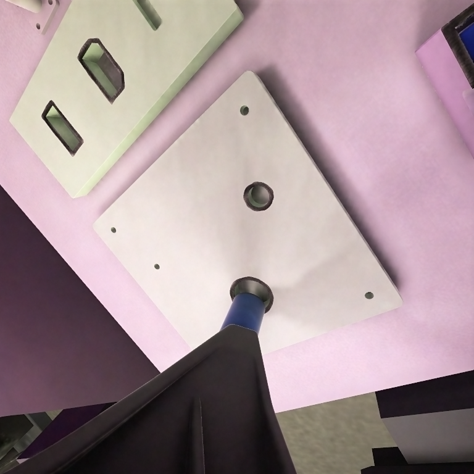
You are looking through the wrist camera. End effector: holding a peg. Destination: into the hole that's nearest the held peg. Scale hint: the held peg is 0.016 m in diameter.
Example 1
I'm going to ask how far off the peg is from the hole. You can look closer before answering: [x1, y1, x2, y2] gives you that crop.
[190, 260, 290, 360]
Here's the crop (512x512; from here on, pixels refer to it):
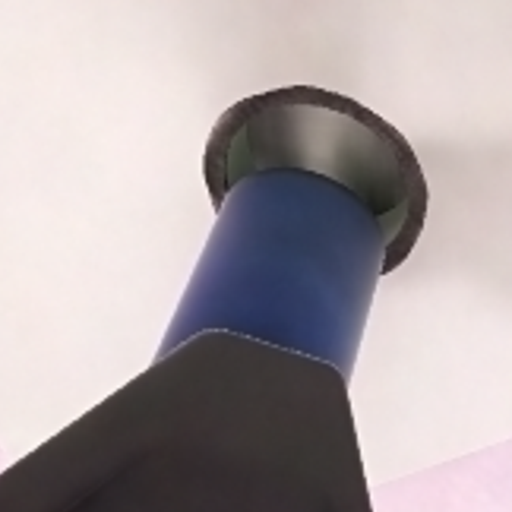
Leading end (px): [302, 232]
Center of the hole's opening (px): [314, 188]
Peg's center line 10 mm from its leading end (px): [275, 307]
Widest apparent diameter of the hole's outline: 192 px
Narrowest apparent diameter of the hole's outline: 153 px
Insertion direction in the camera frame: [0.29, -0.35, 0.89]
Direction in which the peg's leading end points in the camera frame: [0.28, -0.43, 0.86]
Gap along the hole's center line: 2.7 mm
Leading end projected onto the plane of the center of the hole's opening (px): [309, 215]
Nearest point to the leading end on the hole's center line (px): [307, 204]
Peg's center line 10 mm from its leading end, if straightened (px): [274, 299]
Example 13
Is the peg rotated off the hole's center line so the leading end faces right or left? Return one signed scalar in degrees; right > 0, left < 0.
-2
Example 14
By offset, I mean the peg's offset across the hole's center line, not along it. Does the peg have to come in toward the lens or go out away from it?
in
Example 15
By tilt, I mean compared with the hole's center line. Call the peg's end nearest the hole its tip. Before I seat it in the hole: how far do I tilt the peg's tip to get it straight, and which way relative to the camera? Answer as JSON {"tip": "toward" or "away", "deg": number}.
{"tip": "away", "deg": 5}
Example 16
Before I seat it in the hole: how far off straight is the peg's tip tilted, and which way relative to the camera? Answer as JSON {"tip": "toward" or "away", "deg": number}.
{"tip": "toward", "deg": 5}
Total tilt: 5°
